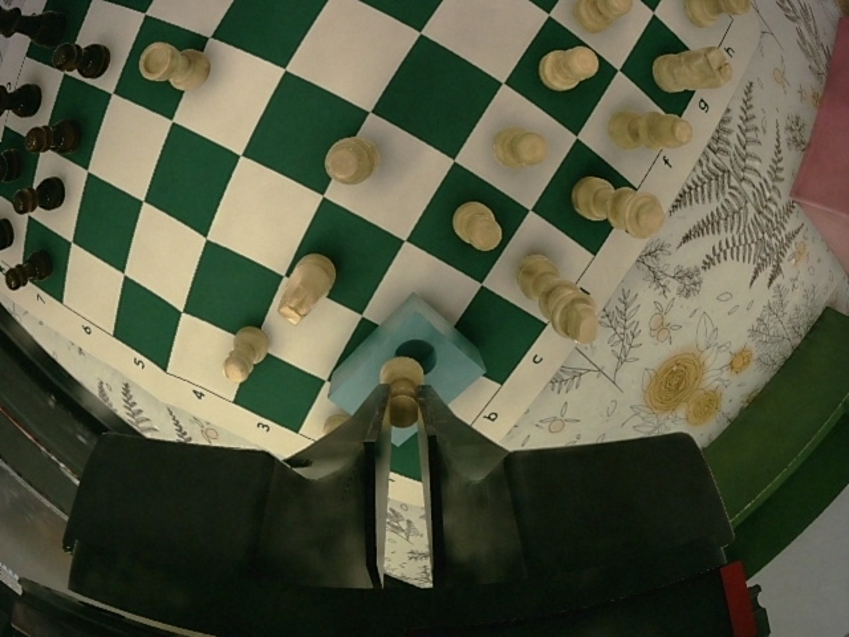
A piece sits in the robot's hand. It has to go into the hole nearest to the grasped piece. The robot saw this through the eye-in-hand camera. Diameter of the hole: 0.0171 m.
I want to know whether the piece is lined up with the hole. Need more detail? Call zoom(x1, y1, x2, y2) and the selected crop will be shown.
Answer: zoom(330, 320, 470, 460)
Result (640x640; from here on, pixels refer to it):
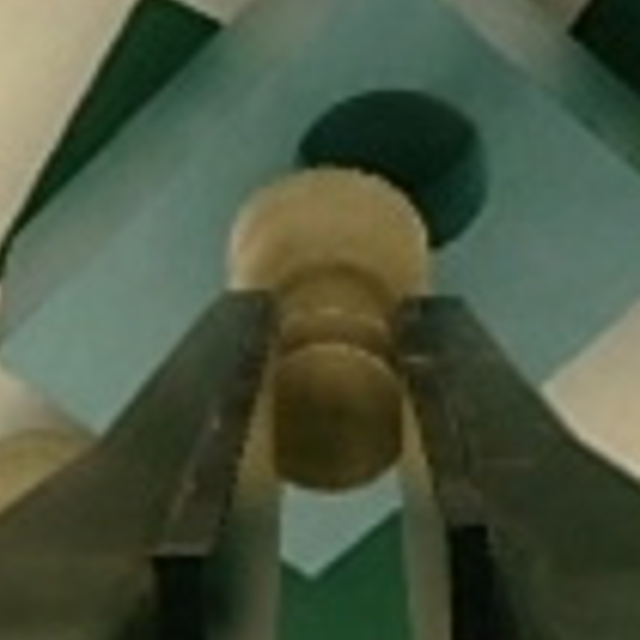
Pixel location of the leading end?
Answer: [328, 251]
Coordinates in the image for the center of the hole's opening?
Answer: [390, 177]
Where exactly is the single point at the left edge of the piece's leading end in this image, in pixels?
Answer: [229, 257]
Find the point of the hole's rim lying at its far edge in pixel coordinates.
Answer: [396, 262]
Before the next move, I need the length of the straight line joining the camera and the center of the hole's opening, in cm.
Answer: 16.1 cm
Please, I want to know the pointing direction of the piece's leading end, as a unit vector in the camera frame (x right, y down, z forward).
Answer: [-0.06, -0.40, 0.92]
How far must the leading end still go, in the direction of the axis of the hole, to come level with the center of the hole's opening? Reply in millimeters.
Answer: 6.9 mm
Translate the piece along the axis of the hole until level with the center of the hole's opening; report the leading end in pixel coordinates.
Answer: [326, 209]
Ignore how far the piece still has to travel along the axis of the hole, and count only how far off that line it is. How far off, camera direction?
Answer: 2.7 mm too far from the camera.
